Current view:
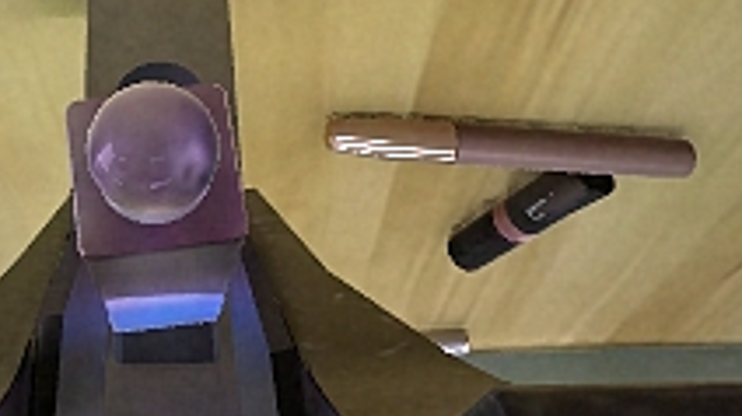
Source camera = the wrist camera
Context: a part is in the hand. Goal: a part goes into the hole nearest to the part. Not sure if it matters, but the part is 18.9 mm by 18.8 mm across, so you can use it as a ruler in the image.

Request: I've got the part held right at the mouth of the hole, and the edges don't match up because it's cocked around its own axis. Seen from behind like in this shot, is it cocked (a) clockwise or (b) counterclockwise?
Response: b
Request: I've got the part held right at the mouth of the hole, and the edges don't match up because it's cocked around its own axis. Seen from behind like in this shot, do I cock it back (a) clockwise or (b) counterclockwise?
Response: a
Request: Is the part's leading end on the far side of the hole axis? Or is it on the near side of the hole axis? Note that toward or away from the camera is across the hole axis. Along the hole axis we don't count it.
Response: Far side
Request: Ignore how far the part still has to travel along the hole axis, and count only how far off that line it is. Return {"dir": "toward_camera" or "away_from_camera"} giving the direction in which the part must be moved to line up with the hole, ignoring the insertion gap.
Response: {"dir": "toward_camera"}
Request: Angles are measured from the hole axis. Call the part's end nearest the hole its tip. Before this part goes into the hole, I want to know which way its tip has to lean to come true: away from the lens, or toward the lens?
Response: Toward the lens
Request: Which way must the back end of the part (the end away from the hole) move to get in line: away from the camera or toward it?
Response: Away from the camera
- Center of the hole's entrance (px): (165, 311)
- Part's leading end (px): (159, 273)
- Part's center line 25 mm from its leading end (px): (158, 244)
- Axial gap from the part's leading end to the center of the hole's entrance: 12.3 mm
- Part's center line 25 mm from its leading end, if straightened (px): (155, 211)
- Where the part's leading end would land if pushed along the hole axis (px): (161, 298)
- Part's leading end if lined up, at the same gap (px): (164, 286)
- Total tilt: 12°
